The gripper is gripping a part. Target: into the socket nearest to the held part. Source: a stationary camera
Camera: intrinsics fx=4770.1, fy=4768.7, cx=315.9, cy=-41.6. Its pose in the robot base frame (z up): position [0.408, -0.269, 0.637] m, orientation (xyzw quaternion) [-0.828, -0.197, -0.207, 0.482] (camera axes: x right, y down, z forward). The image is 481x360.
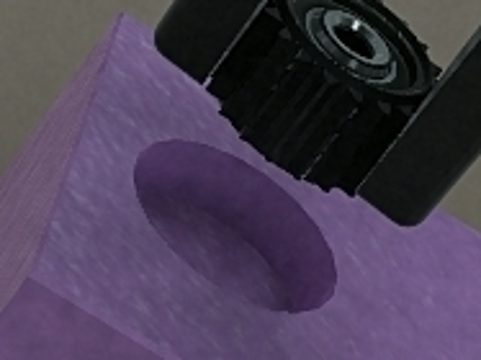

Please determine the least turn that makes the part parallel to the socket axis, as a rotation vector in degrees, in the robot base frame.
[1, 0, 0]

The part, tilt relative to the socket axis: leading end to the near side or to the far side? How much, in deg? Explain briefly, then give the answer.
Leading end at (290, 125)
10 mm back along its center line: (350, 45)
If it were straight, that would be at (349, 46)
The difference has a component of 1.3 px to the far side
At about 5.12 px/mm, that's 1.3 / 5.12 = 0.3 mm
Its upper end leans asin(0.3 / 10) = 2° that way, so its leading end points to the near side
Final answer: 2° to the near side

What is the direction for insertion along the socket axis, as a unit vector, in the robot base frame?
[0.00, 0.00, -1.00]

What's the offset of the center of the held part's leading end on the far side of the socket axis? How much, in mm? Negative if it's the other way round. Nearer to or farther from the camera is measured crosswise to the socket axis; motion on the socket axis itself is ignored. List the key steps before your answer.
Leading end at (290, 125), socket at (235, 225)
Gap along the axis ≈ 11.7 mm
Pushed straight in, it lands at (222, 214)
Its miss has a component of 0.3 px to the far side
Scale that way ≈ 5.44 px/mm
Offset = 0.3 / 5.44 = 0.1 mm
Final answer: +0.1

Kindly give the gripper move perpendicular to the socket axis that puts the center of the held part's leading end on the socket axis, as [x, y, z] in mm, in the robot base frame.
[1.5, -0.3, 0.0]

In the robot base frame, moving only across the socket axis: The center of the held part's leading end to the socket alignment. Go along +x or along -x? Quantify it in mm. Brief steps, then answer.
Move right ≈ 1.6 mm, along [0.98, -0.19, 0.00]
Move to the far side ≈ 0.0 mm, along [0.19, 0.98, 0.00]
x: 1.6 × 0.98 + 0.0 × 0.19 = 1.6 mm
Final answer: 1.6 mm +x

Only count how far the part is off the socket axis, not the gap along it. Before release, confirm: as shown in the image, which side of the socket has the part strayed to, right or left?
Left

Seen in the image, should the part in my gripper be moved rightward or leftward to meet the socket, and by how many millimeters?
Rightward, 1.6 mm
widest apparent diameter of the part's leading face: 221 px
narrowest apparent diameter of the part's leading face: 100 px
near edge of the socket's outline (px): (199, 273)
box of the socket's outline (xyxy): [133, 140, 337, 311]
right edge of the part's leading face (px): (378, 192)
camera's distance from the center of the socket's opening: 43.7 cm
